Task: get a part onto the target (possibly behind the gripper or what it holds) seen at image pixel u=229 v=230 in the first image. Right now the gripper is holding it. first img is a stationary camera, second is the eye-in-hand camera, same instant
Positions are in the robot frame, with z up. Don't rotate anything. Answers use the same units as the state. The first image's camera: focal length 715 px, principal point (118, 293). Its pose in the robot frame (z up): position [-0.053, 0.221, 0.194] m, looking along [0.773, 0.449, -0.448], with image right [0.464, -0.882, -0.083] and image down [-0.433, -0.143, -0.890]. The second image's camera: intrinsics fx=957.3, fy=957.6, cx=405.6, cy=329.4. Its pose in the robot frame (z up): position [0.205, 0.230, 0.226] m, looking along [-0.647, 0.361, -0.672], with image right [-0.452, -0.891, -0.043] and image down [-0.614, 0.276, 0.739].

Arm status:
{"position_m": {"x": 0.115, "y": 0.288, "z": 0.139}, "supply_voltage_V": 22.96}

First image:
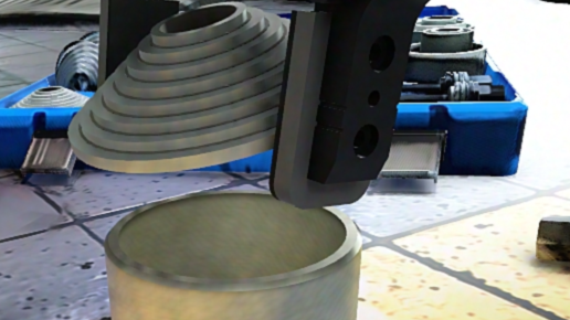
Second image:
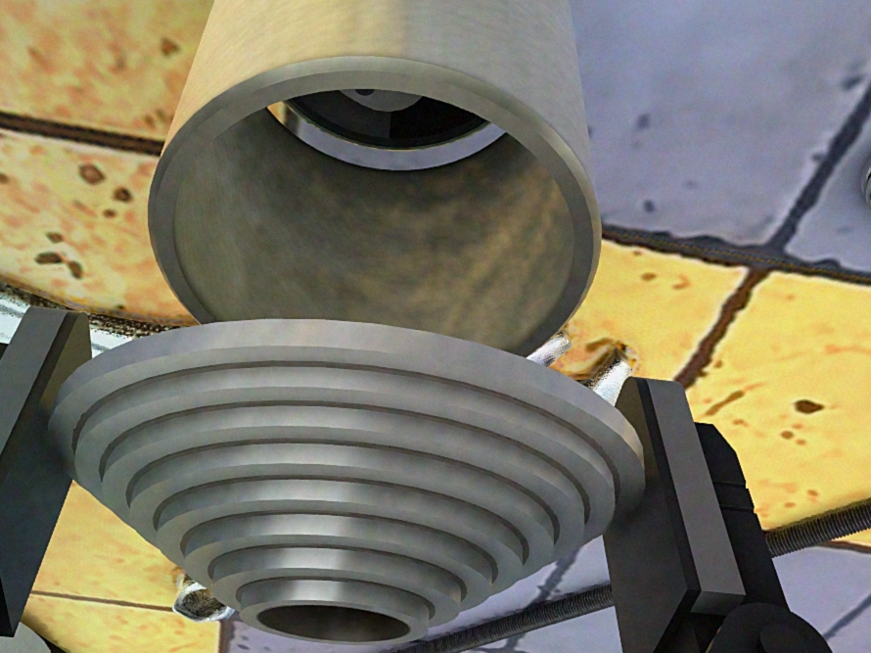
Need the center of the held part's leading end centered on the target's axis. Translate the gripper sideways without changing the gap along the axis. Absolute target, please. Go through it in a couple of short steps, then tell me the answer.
Now at {"x": 0.115, "y": 0.288, "z": 0.139}
Move by {"x": 0.003, "y": -0.002, "z": 0.000}
x: 0.115 + 0.003 = 0.118
y: 0.288 - 0.002 = 0.286
z: 0.139 + 0.000 = 0.139
So: {"x": 0.118, "y": 0.286, "z": 0.139}
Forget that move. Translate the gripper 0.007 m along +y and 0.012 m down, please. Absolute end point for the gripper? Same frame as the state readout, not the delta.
{"x": 0.115, "y": 0.295, "z": 0.127}
